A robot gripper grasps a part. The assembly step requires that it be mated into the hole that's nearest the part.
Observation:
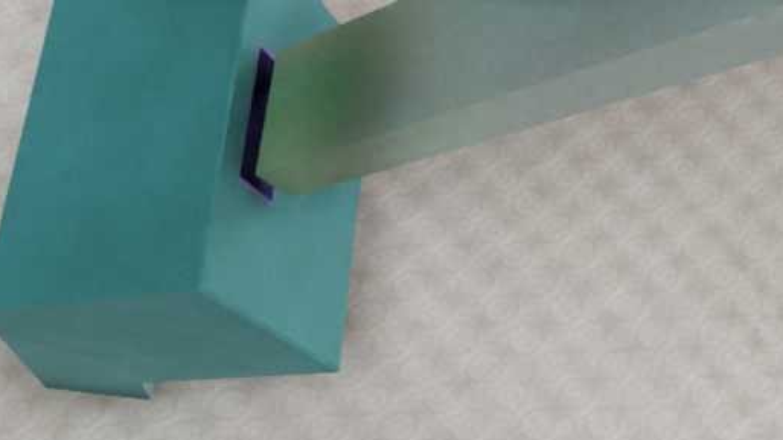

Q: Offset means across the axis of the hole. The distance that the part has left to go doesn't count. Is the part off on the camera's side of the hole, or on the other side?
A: the other side
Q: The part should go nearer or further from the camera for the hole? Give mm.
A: Nearer, 0.7 mm.
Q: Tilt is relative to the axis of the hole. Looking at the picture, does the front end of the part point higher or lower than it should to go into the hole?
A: lower
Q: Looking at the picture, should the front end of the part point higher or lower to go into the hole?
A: higher
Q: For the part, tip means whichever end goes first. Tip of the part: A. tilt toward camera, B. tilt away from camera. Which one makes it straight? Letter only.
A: A
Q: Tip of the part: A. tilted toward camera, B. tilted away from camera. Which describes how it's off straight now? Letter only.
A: B
